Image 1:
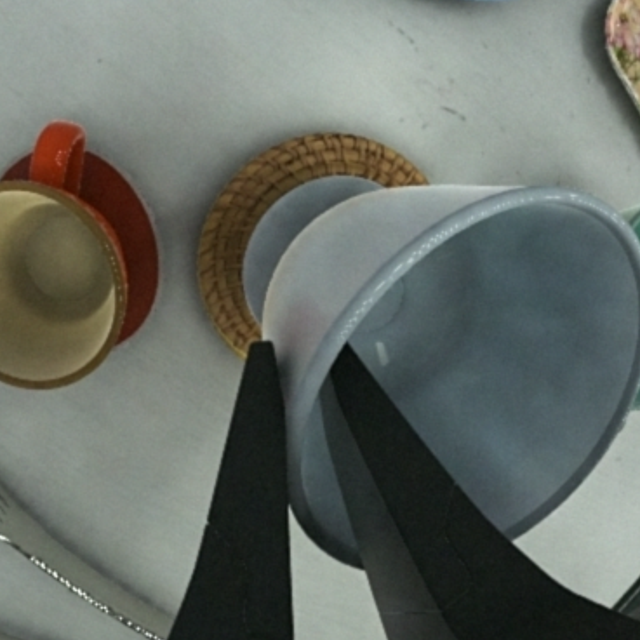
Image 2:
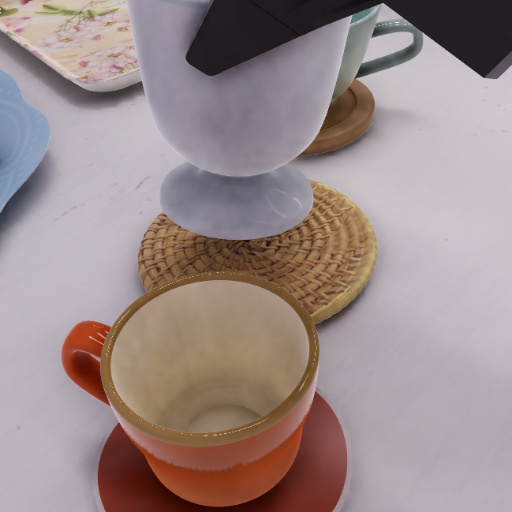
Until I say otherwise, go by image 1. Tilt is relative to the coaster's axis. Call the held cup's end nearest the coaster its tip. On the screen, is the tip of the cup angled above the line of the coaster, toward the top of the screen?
Yes

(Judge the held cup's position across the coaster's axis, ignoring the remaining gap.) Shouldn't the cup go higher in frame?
No

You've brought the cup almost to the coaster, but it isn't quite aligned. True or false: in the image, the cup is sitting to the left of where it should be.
True

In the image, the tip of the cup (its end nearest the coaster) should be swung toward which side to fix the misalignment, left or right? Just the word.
right

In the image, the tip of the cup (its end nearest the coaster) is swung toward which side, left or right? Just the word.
left

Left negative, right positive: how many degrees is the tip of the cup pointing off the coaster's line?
-5°
